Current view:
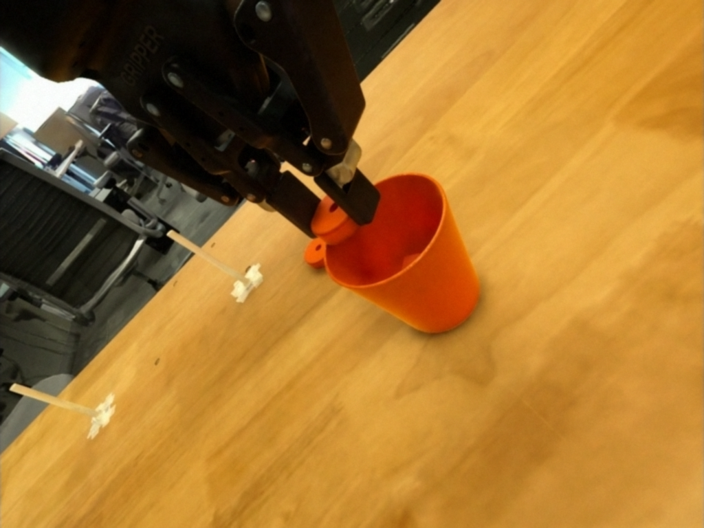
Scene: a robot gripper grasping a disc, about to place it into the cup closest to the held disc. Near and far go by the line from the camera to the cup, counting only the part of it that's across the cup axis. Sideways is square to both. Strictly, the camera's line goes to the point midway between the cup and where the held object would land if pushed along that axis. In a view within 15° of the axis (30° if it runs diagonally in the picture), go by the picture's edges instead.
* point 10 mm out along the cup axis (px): (369,215)
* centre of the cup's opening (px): (379,226)
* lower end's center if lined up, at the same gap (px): (367,213)
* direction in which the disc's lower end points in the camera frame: [0.64, 0.51, 0.58]
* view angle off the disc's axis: 60°
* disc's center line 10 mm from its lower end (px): (334,207)
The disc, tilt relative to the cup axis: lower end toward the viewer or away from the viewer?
toward
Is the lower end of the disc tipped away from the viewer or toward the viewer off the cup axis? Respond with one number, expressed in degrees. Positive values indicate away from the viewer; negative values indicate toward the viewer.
-4
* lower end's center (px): (346,217)
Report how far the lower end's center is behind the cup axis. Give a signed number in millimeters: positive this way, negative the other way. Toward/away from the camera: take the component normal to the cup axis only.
11
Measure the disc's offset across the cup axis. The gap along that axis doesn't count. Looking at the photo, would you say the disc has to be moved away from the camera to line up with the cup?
No
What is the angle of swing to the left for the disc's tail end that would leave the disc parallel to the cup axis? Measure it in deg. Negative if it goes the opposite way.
-4
